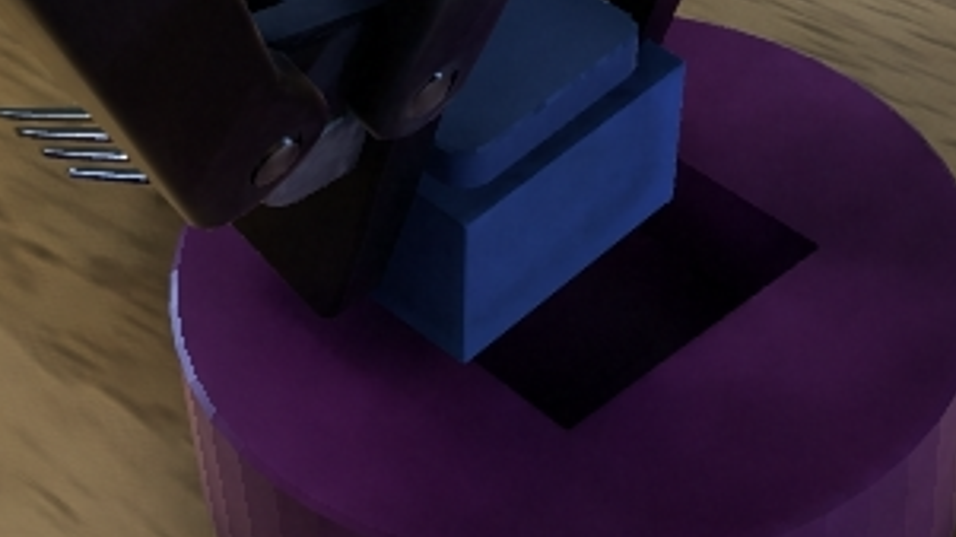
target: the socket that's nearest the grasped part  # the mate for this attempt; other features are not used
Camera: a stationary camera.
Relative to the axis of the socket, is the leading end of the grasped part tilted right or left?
Left
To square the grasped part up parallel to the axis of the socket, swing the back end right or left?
Left
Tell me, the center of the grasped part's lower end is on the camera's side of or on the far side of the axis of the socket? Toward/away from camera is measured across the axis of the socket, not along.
Far side
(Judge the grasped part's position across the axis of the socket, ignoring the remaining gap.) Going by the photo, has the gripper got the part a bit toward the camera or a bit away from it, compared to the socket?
A bit away from the camera, 3.7 mm.
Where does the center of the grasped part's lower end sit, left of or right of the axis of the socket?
Left
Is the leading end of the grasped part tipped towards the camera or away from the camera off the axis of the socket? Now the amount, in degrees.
Away, 4°
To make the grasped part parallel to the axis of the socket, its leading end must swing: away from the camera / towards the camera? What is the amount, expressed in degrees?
Towards, 4°
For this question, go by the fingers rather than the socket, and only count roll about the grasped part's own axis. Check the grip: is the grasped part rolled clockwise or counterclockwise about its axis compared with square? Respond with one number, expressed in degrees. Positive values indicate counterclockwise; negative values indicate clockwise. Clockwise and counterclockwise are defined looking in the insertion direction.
2
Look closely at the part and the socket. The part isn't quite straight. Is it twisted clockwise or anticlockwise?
anticlockwise
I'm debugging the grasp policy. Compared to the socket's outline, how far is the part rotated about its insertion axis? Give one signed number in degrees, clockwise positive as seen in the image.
-5°
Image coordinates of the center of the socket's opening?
(570,248)
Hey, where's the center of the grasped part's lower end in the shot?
(456,199)
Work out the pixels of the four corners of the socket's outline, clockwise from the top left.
(326,249), (571,92), (820,246), (569,432)
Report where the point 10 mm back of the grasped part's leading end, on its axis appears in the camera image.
(457,130)
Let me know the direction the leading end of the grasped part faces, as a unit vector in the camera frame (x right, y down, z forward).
[0.02, 0.78, 0.63]
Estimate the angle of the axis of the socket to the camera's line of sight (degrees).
47°
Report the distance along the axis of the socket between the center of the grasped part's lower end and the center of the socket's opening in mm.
4.4 mm
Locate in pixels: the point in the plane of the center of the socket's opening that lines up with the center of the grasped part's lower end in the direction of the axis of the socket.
(459,230)
